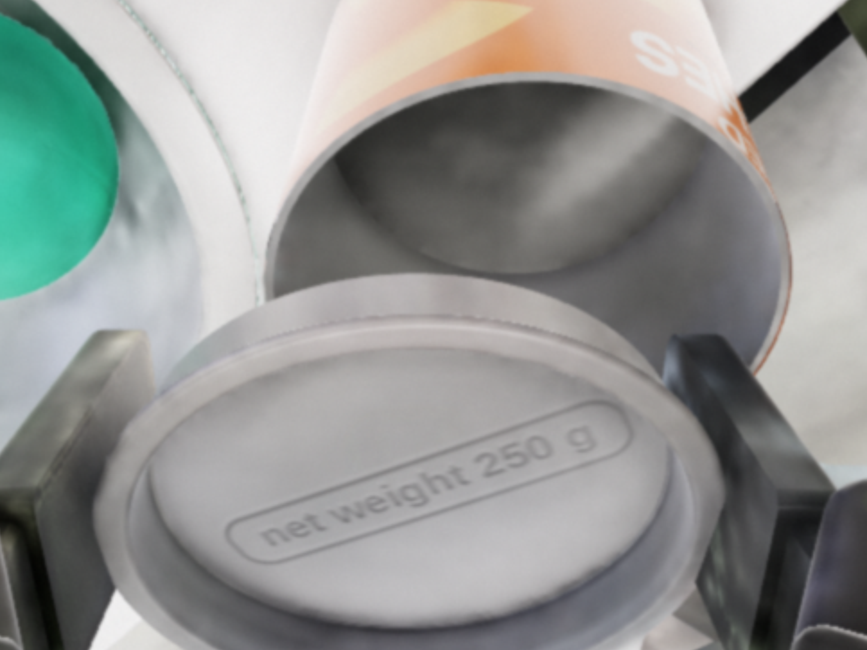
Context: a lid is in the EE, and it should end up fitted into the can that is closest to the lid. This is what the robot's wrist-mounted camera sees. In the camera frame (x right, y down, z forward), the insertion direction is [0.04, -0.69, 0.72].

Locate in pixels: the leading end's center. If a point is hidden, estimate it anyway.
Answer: (413, 484)
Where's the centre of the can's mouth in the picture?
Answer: (523, 312)
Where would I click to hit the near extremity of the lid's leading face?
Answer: (406, 273)
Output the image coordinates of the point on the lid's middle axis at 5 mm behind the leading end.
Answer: (414, 519)
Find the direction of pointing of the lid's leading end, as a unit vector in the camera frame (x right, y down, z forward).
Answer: [-0.04, -0.69, 0.72]
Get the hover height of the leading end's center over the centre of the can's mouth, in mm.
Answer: 21.9 mm
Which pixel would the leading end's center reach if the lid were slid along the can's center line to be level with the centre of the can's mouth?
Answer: (424, 352)
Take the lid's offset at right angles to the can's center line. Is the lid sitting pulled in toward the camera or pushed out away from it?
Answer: Pushed out away from the camera, 7.3 mm.
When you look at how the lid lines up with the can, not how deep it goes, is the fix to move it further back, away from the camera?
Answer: No
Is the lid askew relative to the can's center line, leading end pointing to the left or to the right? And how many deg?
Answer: Left, 4.7°
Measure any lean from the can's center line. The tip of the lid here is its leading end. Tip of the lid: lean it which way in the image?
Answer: Right
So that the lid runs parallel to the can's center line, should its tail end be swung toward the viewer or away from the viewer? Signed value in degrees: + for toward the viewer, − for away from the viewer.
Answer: 0.0
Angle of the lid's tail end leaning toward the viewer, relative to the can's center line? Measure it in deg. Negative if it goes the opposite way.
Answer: 0.0
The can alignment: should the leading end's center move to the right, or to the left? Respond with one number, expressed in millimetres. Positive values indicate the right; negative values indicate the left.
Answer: 12.5
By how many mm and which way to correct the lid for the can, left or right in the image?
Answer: 12.5 mm right
